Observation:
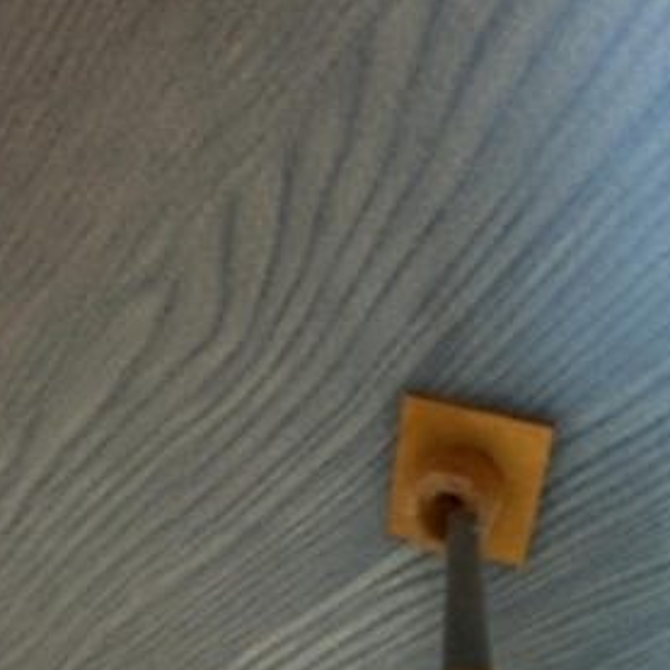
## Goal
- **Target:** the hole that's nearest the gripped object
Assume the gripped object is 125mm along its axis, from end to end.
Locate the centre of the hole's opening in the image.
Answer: (443, 515)
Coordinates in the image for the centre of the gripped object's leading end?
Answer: (463, 521)
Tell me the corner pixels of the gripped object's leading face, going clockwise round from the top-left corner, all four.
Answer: (450, 509), (475, 509), (475, 532), (451, 532)
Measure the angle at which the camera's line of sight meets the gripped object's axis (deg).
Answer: 20°
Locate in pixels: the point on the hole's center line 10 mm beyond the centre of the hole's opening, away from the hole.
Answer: (435, 528)
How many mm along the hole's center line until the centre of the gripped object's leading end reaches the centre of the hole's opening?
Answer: 3 mm
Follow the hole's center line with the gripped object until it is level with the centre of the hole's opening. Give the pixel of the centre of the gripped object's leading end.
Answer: (465, 516)
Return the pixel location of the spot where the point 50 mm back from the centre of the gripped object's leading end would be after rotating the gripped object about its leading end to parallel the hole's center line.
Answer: (413, 604)
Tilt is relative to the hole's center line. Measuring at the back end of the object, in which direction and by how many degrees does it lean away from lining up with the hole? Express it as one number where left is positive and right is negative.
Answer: -13°
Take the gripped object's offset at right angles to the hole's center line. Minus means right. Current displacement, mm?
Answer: -7 mm
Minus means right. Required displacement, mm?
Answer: 7 mm
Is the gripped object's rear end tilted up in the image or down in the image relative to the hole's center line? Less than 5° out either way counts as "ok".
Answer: ok
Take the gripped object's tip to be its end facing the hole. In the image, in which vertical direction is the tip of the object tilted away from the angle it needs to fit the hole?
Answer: Down
